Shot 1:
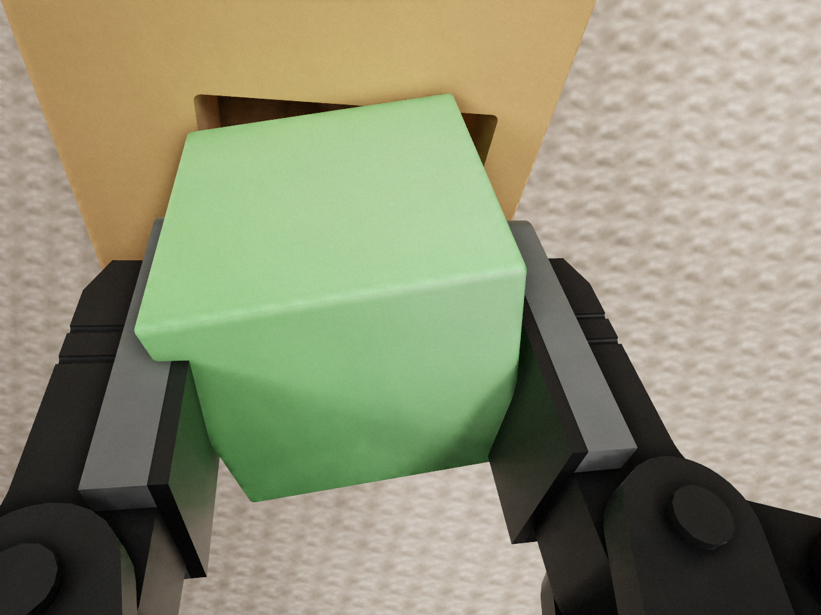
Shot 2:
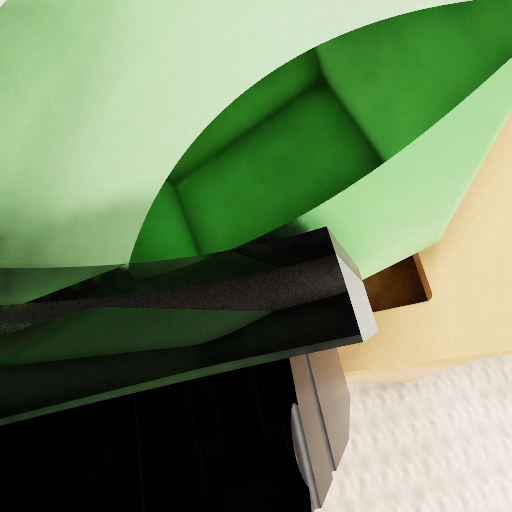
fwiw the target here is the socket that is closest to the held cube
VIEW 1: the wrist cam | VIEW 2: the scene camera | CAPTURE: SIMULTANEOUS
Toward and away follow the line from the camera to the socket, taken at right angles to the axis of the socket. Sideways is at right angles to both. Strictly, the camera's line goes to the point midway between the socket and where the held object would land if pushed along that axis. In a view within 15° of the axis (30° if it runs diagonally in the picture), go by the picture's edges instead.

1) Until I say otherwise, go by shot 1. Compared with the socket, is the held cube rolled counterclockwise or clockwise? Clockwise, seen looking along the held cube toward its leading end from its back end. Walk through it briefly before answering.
Across its leading end, its midline runs from [229, 235] to [456, 200]
Matched to the socket, that would run from [223, 213] to [454, 221]
So it's rolled about 13° counterclockwise
Answer: counterclockwise
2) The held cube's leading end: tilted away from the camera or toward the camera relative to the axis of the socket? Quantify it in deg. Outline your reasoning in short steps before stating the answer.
Leading end at [343, 217]
30 mm back along its center line: [357, 368]
If it were straight, that would be at [358, 379]
The difference has a component of 10.5 px toward the camera
At about 4.51 px/mm, that's 10.5 / 4.51 = 2.3 mm
Its back end leans asin(2.3 / 30) = 4° that way, so its leading end points away from the camera
Answer: 4° away
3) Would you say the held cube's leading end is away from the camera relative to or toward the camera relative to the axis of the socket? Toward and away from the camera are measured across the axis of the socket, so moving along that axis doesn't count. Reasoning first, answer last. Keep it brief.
Shot 1: leading end at [343, 217], socket at [344, 221]
Shot 2: leading end at [279, 206], socket at [273, 215]
Let g be the gap along the axis, d the offset away from shot 1's camera, and s the offset to the right in shot 1
s ≈ -0.1 mm
In shot 1 it looks -0.6 mm out along the axis: 0.66 g + 0.75 d = -0.6
In shot 2 it looks -2.0 mm across the axis (down is positive): 0.86 d + 0.52 s = -2.0
Solving: g = 1.7 mm, d = -2.3 mm
Answer: toward
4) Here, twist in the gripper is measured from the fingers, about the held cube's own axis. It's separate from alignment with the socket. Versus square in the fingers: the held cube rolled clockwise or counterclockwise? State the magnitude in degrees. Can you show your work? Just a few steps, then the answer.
Across its leading end, its midline runs from [229, 235] to [456, 200]
Square in the fingers, that would run from [223, 216] to [454, 219]
So it's rolled about 12° counterclockwise
Answer: 12° counterclockwise
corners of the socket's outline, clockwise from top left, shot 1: [192, 93], [499, 115], [442, 303], [223, 303]
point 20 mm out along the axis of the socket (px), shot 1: [353, 316]
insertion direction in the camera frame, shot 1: [-0.13, -0.76, 0.63]
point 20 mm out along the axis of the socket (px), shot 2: [207, 170]
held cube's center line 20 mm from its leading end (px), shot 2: [224, 148]
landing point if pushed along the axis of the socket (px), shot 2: [283, 209]
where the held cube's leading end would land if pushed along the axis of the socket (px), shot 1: [343, 210]
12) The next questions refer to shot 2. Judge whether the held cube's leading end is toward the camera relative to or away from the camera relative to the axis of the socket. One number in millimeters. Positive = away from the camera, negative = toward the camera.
-1.0
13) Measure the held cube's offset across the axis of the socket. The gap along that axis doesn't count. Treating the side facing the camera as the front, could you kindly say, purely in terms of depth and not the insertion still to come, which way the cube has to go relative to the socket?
Toward the back
